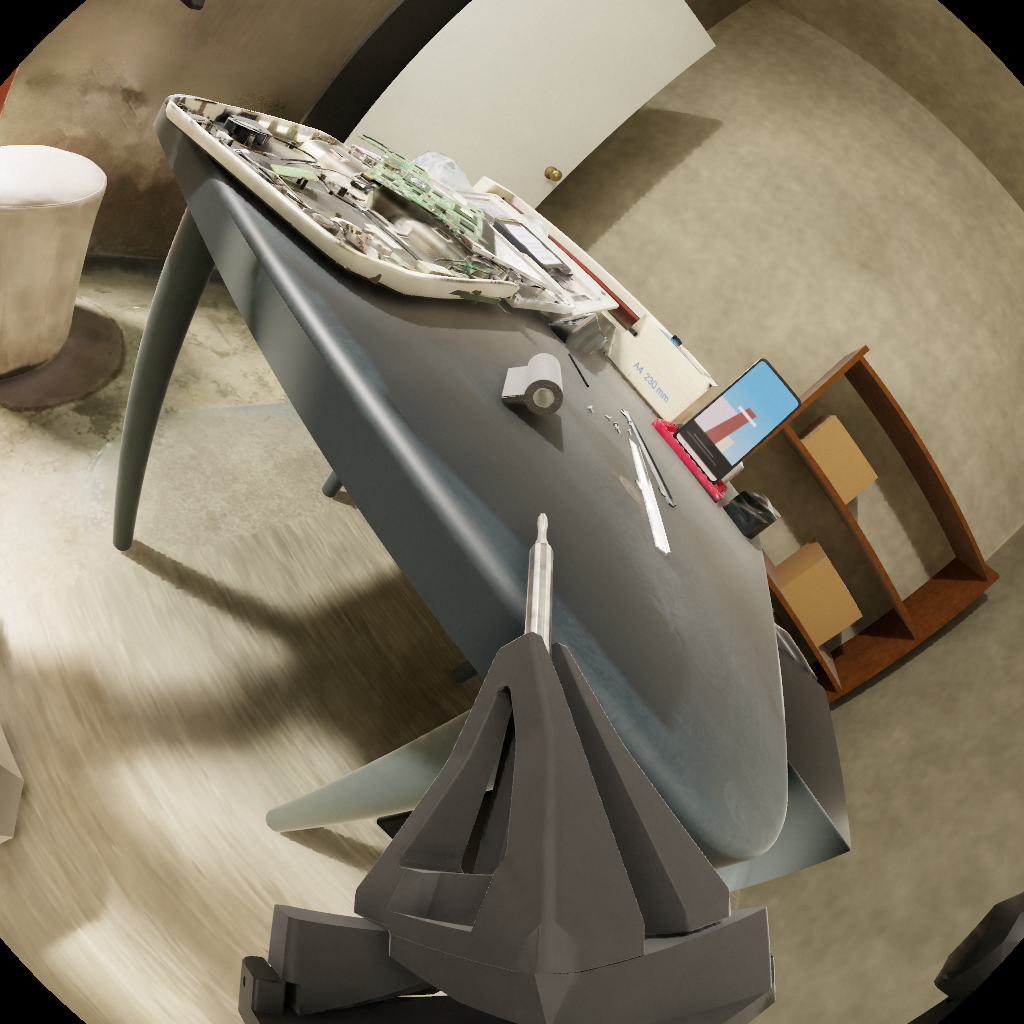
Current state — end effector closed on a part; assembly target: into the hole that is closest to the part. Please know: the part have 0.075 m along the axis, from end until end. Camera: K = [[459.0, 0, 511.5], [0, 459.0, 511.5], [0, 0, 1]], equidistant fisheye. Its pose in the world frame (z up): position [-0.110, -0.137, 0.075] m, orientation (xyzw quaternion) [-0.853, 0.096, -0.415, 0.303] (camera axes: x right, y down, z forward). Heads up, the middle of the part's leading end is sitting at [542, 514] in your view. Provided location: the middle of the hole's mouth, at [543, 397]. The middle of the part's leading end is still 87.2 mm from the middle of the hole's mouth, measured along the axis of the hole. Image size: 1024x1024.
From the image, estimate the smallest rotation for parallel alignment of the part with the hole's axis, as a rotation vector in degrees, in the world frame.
[-8, 6, -8]

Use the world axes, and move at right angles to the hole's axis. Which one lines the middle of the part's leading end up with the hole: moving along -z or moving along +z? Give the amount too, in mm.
+z, 4.6 mm

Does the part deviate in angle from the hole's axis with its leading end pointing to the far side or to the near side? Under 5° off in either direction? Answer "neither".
near side

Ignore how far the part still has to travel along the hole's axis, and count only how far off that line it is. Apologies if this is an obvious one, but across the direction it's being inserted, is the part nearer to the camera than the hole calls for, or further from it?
further

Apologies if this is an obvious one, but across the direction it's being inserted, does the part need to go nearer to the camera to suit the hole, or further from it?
nearer

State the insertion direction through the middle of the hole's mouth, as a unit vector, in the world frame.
[0.62, 0.79, 0.00]
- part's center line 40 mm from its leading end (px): [538, 624]
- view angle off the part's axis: 48°
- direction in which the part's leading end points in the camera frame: [0.07, -0.74, 0.67]
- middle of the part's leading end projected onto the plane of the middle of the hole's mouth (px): [544, 410]
